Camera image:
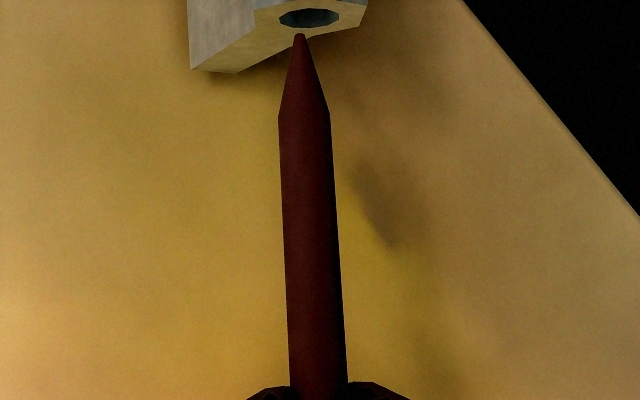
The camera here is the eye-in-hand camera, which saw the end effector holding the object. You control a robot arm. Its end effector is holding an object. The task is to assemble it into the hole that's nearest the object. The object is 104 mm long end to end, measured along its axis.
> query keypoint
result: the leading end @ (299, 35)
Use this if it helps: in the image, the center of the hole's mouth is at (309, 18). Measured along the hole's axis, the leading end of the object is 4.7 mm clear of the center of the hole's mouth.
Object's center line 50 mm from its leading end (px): (314, 298)
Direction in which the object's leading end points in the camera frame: [-0.06, -0.97, 0.25]
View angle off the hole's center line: 72°
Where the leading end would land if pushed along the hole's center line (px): (298, 11)
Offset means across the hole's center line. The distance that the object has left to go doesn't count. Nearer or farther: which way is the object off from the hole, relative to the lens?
Nearer
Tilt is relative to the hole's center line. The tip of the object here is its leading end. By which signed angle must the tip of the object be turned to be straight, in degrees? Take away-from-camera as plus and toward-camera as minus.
-12°
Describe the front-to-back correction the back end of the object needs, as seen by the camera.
Leaning away from the camera
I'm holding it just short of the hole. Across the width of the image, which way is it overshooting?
To the left.
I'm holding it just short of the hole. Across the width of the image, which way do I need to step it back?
To the right.
